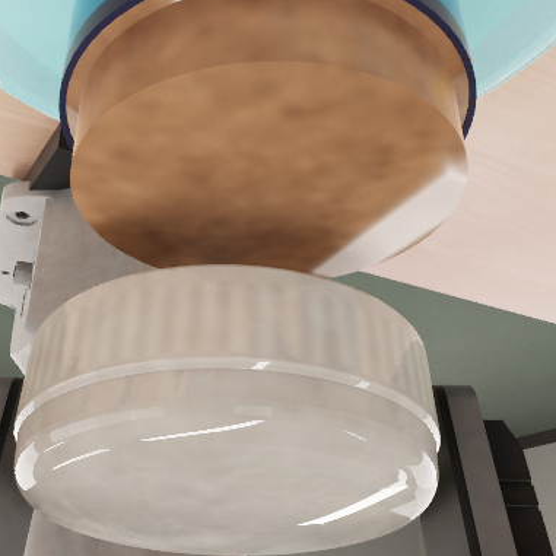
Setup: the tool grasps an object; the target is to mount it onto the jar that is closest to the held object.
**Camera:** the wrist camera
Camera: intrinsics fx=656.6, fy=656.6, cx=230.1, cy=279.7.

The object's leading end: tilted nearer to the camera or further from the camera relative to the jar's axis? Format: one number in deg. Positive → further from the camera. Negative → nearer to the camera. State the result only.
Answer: 9.2
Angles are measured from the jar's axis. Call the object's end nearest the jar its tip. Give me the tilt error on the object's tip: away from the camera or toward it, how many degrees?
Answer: Away from the camera, 9.2°
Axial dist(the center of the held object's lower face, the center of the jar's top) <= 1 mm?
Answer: No
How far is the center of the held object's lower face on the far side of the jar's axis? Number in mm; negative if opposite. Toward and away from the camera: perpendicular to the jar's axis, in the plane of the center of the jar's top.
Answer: 25.6
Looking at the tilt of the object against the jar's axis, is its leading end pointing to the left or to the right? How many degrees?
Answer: Right, 0.7 deg
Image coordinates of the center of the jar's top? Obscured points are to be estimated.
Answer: (266, 202)
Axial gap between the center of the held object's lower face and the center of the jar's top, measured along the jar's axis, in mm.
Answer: 21.0 mm
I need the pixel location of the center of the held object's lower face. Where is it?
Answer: (228, 376)
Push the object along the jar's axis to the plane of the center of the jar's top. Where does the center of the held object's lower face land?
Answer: (229, 273)
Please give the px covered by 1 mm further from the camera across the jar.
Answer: 3.4
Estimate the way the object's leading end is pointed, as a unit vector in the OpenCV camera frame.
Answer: [0.02, -0.82, 0.57]
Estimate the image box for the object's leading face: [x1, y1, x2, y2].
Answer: [32, 262, 426, 446]
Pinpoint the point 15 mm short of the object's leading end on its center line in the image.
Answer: (226, 456)
